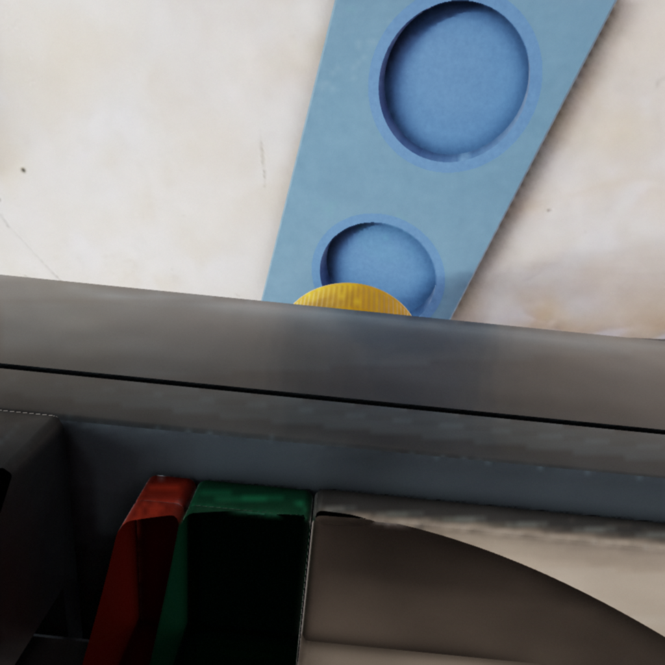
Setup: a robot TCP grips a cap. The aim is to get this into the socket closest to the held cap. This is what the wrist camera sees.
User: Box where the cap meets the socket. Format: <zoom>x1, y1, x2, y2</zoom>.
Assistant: <zoom>200, 130, 550, 480</zoom>
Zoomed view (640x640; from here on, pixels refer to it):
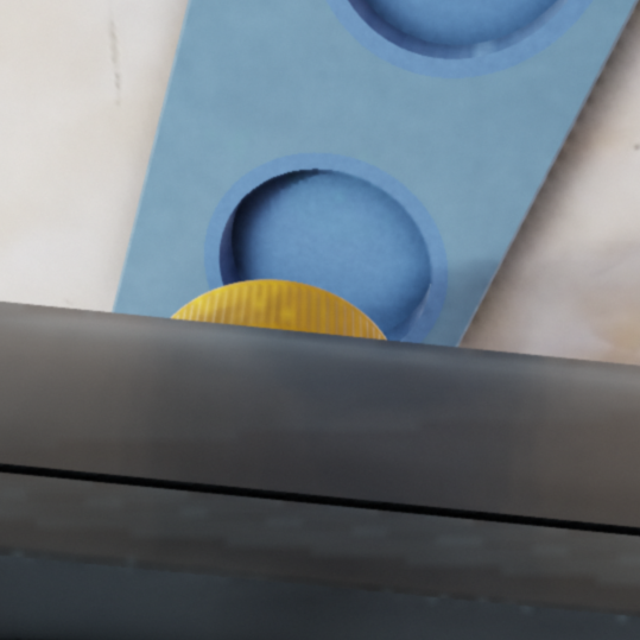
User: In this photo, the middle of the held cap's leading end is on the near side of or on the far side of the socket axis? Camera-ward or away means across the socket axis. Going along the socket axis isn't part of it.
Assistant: near side
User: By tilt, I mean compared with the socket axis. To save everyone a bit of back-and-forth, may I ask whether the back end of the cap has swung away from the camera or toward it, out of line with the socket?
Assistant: Toward
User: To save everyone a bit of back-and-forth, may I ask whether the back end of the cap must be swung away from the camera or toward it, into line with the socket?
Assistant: Away
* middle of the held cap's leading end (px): [271, 395]
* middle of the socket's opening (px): [322, 271]
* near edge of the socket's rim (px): [362, 178]
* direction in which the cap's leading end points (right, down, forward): [0.08, -0.52, 0.85]
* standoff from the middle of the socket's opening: 36 mm
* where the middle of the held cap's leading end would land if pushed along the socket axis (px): [331, 257]
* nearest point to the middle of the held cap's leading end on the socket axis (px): [260, 411]
